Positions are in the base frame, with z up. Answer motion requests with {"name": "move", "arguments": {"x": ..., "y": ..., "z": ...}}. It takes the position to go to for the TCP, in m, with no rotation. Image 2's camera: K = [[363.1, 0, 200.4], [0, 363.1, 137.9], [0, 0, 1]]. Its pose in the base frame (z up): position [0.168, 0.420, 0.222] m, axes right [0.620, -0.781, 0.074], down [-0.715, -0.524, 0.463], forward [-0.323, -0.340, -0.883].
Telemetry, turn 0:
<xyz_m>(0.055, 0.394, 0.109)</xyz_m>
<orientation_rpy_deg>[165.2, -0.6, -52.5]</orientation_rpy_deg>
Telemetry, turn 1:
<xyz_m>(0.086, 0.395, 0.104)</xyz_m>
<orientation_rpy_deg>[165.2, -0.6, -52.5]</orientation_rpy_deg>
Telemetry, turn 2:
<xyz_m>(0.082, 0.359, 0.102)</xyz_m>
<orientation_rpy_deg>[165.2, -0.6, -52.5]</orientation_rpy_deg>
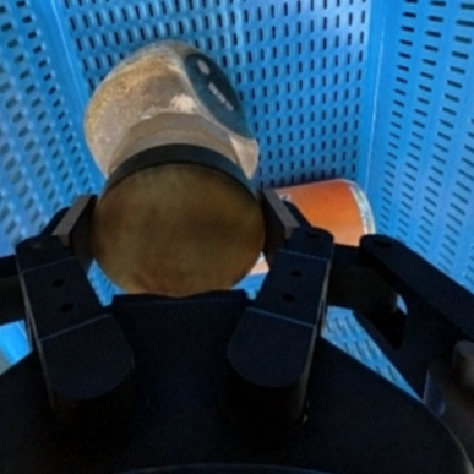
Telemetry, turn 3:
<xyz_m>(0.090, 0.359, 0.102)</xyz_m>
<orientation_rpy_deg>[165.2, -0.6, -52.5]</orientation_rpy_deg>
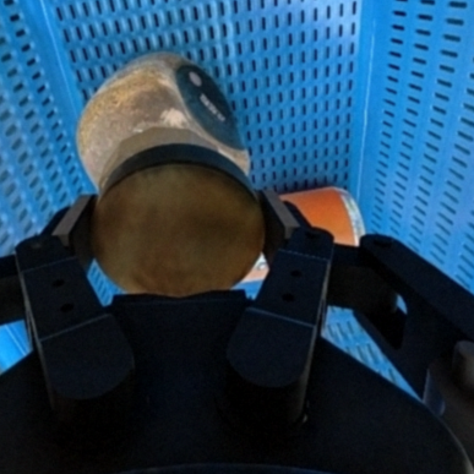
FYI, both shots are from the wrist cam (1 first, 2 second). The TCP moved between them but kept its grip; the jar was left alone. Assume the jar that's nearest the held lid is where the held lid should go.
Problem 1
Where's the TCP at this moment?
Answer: (0.090, 0.359, 0.102)
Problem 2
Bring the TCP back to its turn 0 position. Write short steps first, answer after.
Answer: Now at (0.090, 0.359, 0.102)
Move by (-0.035, 0.035, 0.007)
x: 0.090 - 0.035 = 0.055
y: 0.359 + 0.035 = 0.394
z: 0.102 + 0.007 = 0.109
Answer: {"name": "move", "arguments": {"x": 0.055, "y": 0.394, "z": 0.109}}
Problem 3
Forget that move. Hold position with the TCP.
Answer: {"name": "move", "arguments": {"x": 0.090, "y": 0.359, "z": 0.102}}
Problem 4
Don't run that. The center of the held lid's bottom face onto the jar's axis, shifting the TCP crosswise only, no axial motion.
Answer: {"name": "move", "arguments": {"x": 0.088, "y": 0.364, "z": 0.102}}
